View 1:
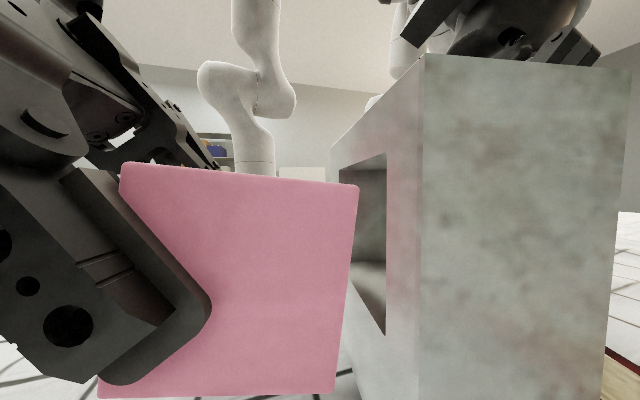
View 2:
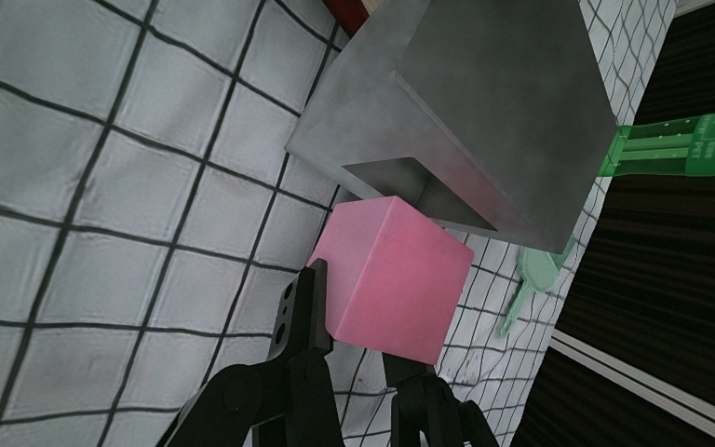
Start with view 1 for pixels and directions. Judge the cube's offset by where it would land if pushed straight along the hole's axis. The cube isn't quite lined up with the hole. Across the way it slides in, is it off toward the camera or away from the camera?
toward
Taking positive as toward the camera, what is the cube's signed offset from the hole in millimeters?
+5.2 mm
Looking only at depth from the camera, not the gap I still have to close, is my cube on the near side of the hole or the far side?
It's on the near side.
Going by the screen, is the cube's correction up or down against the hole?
The correction is up on the screen.
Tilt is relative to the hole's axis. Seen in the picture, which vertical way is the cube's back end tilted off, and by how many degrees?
Up, 8.9°
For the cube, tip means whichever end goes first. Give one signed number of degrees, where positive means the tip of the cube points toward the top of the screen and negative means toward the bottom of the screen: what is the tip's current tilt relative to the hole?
-8.9
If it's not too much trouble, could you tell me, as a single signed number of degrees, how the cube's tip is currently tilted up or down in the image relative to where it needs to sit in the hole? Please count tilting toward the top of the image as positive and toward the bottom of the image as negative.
-8.9°
